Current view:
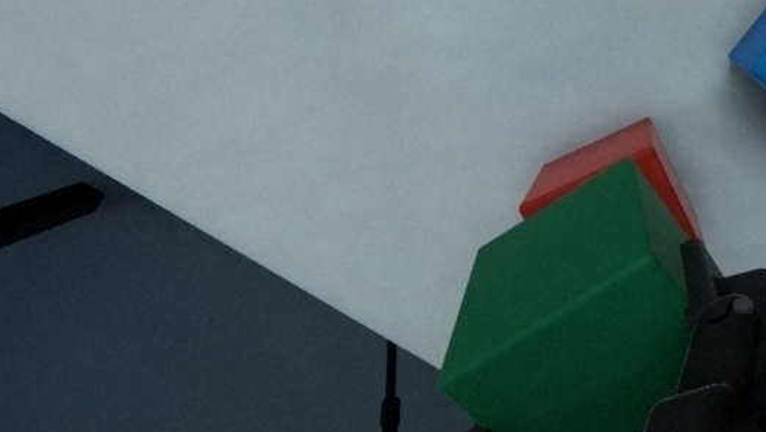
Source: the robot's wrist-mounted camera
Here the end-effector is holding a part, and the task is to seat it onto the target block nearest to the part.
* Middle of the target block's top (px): (617, 240)
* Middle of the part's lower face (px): (601, 261)
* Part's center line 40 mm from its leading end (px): (608, 362)
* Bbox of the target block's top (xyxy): [515, 145, 713, 327]
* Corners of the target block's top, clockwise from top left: (515, 208), (652, 145), (713, 270), (584, 327)
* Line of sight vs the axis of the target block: 25°
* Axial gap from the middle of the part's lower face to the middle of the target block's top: 25.7 mm
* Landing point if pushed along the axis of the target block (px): (606, 226)
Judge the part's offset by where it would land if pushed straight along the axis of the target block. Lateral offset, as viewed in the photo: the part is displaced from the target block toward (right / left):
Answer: Left
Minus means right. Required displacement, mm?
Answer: -4.1 mm
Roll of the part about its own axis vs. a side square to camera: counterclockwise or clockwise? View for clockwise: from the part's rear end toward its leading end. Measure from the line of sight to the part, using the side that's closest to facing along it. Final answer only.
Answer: Counterclockwise
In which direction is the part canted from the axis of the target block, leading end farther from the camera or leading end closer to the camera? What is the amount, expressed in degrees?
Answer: Closer, 6°
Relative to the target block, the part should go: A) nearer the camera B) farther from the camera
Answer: B
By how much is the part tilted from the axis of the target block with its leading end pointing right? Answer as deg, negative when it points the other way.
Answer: -6
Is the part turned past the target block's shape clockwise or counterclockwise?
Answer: counterclockwise
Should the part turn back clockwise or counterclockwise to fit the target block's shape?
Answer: clockwise
